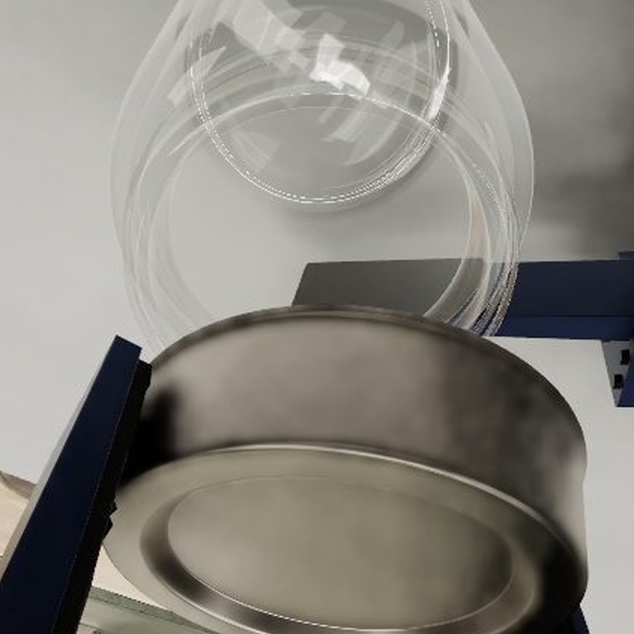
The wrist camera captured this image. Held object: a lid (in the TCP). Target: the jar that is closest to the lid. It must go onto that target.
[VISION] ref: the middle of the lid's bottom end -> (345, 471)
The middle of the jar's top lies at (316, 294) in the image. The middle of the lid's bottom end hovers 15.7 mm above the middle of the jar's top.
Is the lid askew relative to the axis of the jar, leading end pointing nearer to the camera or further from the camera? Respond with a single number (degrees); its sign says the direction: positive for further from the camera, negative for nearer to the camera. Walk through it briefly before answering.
If it were straight, the lid would be seen about 48° from end-on
It's seen about 56° from end-on
Its tail end leans 56 - 48 = 8° further from the camera, so its leading end points nearer to the camera
So: -8
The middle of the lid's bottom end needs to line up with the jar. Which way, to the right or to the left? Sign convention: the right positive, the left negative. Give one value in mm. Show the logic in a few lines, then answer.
Leading end at (345, 471), jar at (316, 294)
Gap along the axis ≈ 15.7 mm
Pushed straight on, it lands at (343, 408)
Its miss has a component of 25.3 px to the right
Scale that way ≈ 5.92 px/mm
Offset = 25.3 / 5.92 = 4.3 mm
So: -4.3
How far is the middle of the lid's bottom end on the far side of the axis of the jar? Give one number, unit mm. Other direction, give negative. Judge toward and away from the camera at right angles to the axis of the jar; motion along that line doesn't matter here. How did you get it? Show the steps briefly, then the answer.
Leading end at (345, 471), jar at (316, 294)
Gap along the axis ≈ 15.7 mm
Pushed straight on, it lands at (343, 408)
Its miss has a component of 113.6 px further from the camera
Scale that way ≈ 4.75 px/mm
Offset = 113.6 / 4.75 = 23.9 mm
So: 23.9
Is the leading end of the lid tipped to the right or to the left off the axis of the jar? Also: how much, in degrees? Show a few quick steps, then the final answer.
Leading end at (345, 471)
20 mm back along its center line: (331, 582)
If it were straight, that would be at (348, 573)
The difference has a component of 16.4 px to the left
At about 6.79 px/mm, that's 16.4 / 6.79 = 2.4 mm
Its tail end leans asin(2.4 / 20) = 7° that way, so its leading end points to the right
So: Right, 7°
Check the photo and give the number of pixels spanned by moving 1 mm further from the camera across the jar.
5.6
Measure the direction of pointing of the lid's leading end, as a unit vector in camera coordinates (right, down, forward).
[0.15, -0.82, 0.55]
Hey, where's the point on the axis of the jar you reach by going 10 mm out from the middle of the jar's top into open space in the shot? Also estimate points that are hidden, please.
(316, 333)
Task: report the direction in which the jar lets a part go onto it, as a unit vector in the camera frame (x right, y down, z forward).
[0.03, -0.73, 0.68]
